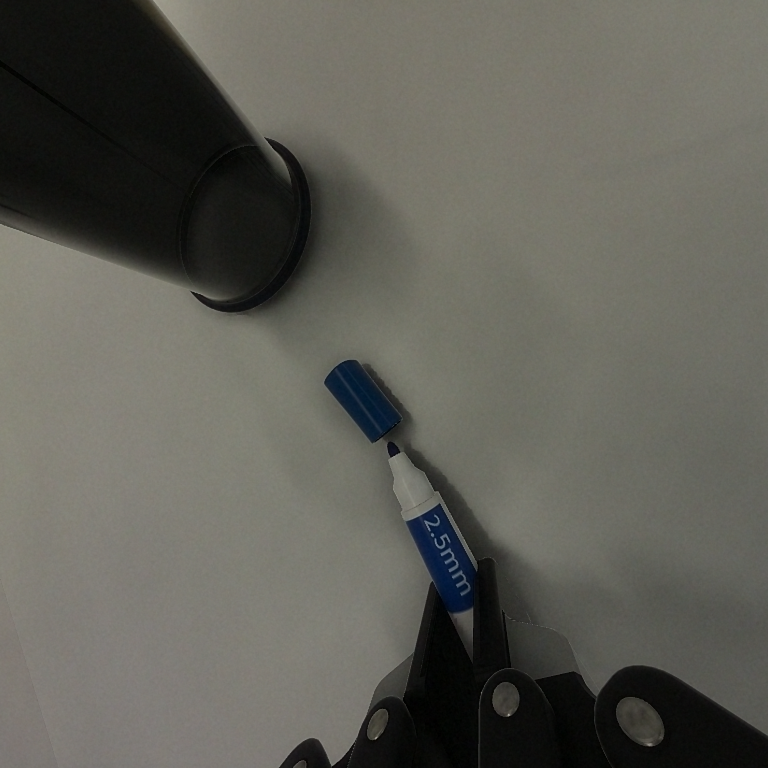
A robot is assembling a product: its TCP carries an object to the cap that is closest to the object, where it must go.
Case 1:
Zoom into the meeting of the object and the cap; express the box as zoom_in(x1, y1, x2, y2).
zoom_in(340, 410, 460, 530)
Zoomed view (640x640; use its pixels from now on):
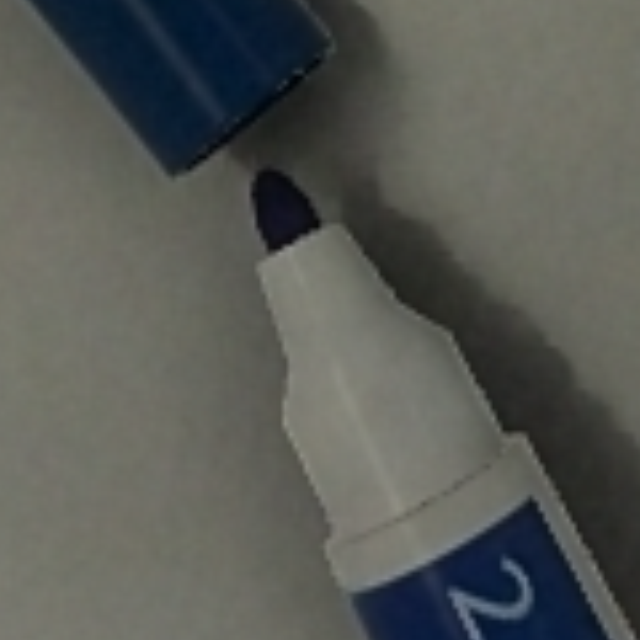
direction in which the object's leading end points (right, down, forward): [-0.45, -0.83, 0.34]
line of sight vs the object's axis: 82 degrees
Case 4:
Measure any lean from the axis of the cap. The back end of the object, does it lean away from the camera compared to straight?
No
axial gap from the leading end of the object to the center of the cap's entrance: 3 mm
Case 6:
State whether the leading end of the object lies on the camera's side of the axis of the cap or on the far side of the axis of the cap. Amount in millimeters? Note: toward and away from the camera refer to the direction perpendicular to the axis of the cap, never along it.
Hard to tell from this view: somewhere between 20 mm to the camera's side and 8 mm to the far side. A closer look or another angle would help.
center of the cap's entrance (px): (256, 113)
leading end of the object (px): (261, 169)
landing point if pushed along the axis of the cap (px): (232, 132)
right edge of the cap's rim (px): (326, 55)
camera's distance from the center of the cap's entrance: 10.1 cm
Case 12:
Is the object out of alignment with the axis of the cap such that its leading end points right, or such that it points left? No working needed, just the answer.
right
